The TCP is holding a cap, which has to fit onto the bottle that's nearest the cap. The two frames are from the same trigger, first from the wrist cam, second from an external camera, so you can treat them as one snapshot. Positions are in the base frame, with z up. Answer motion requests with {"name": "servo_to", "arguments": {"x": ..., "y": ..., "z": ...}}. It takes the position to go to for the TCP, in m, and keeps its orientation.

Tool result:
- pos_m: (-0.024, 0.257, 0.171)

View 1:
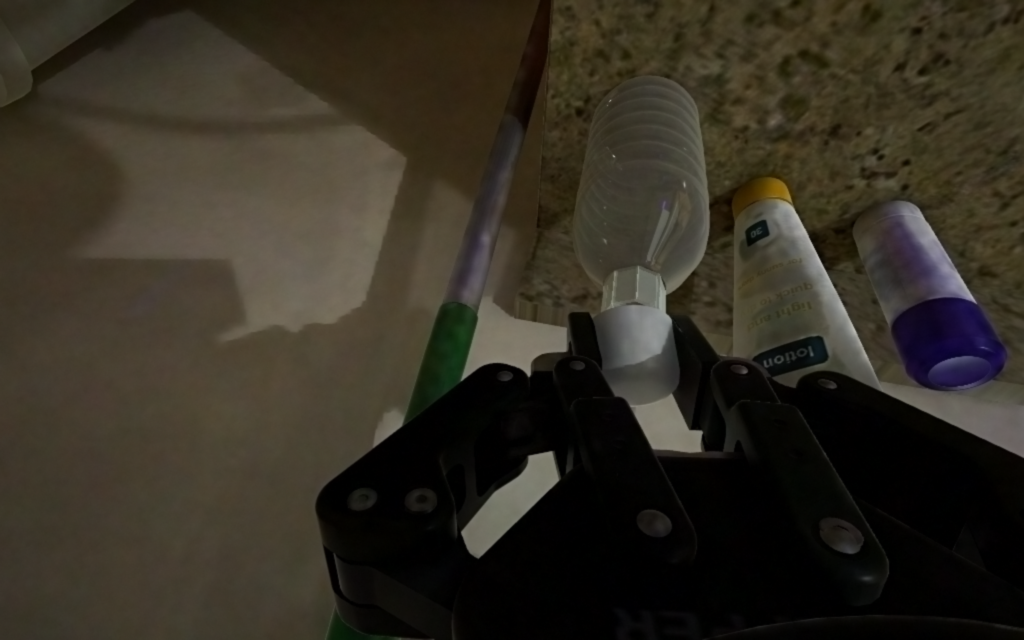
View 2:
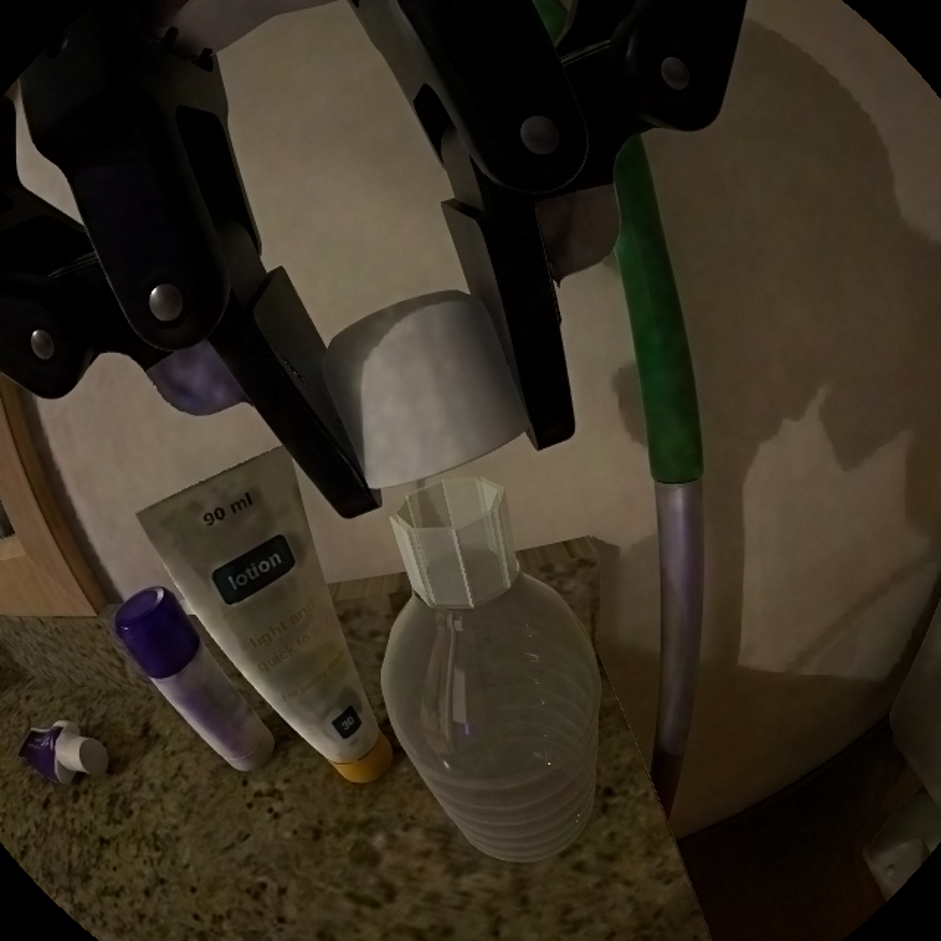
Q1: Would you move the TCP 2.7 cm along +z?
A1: {"name": "servo_to", "arguments": {"x": -0.024, "y": 0.257, "z": 0.198}}

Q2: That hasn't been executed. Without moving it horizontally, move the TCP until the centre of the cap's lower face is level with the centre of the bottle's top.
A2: {"name": "servo_to", "arguments": {"x": -0.024, "y": 0.257, "z": 0.157}}
